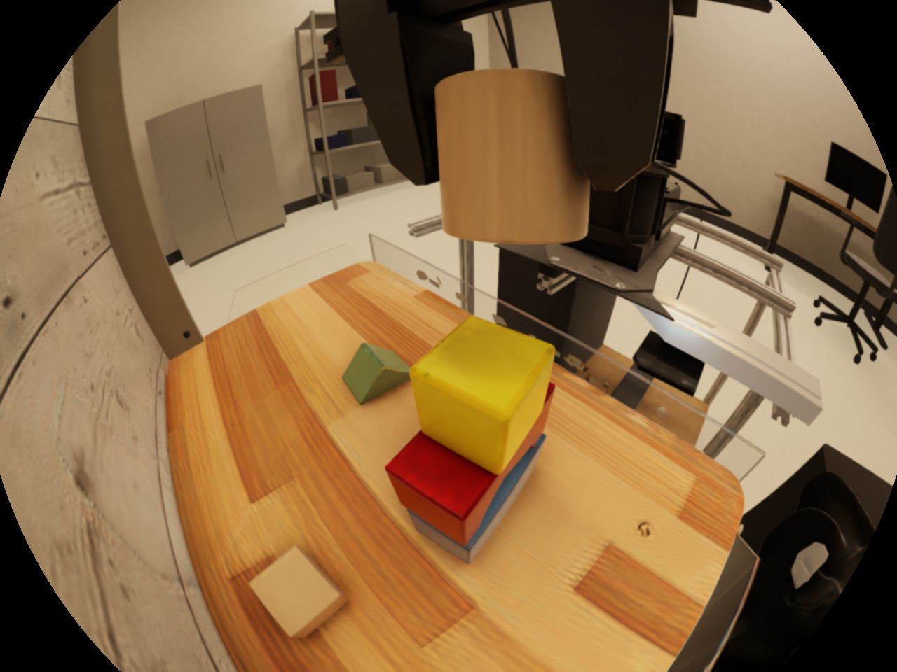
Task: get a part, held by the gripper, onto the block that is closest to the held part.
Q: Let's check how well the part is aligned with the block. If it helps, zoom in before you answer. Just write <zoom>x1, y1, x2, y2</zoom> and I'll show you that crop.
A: <zoom>150, 0, 700, 550</zoom>
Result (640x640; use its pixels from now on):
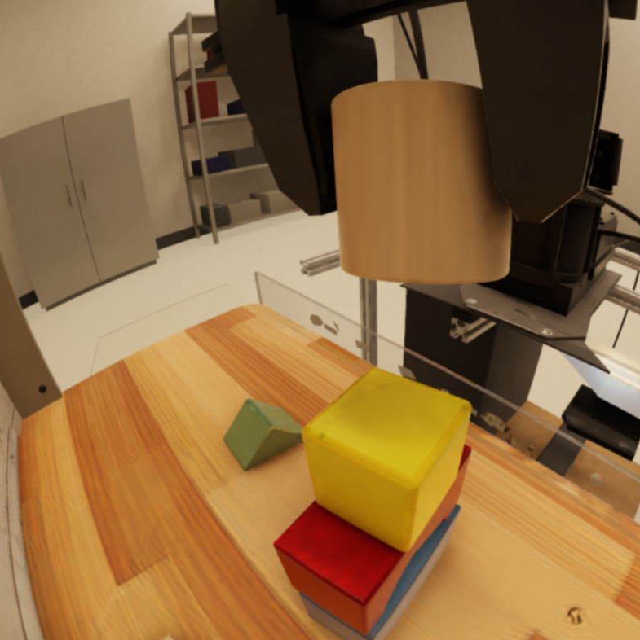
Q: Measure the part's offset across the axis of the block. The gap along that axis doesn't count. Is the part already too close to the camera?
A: No
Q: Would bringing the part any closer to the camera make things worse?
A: No
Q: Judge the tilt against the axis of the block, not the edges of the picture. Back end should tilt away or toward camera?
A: toward
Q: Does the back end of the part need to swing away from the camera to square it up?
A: No
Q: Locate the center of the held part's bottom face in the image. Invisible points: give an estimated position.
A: (424, 266)
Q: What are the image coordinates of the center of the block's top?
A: (391, 413)
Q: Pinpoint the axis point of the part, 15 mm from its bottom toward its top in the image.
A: (424, 181)
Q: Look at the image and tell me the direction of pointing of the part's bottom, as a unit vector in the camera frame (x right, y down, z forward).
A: [0.05, 0.87, 0.48]
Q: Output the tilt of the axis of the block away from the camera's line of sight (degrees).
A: 48°
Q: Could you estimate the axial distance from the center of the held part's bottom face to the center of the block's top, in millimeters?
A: 33.5 mm
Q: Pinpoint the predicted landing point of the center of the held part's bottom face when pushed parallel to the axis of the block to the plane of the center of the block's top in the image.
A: (414, 412)
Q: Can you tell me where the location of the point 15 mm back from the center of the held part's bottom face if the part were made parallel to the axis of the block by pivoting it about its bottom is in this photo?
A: (427, 181)
